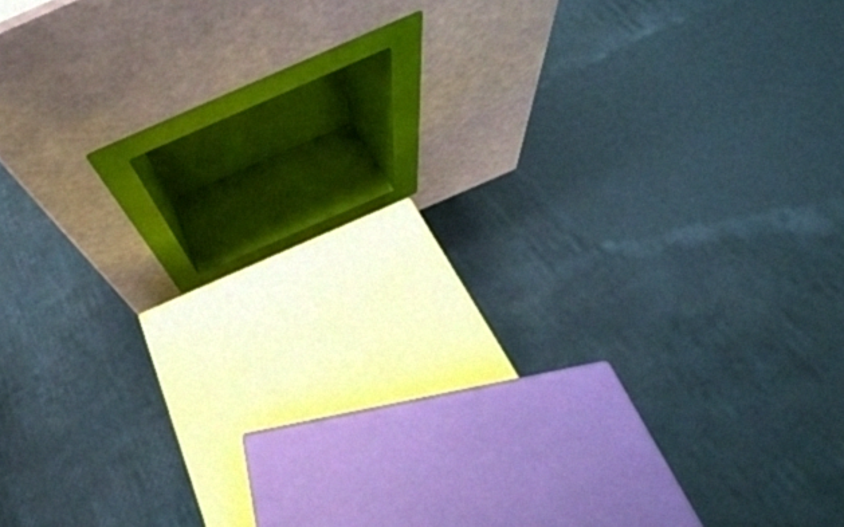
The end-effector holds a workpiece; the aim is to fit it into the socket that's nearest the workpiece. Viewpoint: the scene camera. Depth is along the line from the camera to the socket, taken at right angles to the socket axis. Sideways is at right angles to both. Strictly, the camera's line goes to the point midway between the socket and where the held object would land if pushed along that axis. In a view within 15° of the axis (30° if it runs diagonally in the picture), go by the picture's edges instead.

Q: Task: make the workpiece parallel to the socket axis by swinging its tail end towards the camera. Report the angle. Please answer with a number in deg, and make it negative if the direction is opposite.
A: -5
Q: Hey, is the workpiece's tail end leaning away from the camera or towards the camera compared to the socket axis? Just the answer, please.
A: Towards
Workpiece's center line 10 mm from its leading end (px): (444, 515)
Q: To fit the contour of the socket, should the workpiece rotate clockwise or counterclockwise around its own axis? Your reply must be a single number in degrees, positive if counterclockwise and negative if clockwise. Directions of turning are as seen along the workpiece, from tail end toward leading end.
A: -1
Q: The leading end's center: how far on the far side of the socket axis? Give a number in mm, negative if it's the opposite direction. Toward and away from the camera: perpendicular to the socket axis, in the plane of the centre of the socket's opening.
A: 0
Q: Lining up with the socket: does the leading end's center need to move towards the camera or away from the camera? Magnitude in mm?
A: 0 mm
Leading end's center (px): (420, 444)
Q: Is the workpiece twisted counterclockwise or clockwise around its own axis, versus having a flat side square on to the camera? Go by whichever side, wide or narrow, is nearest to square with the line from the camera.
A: Clockwise
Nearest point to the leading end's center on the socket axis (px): (419, 444)
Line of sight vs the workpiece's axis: 77 deg
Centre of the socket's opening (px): (280, 177)
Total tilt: 11 deg
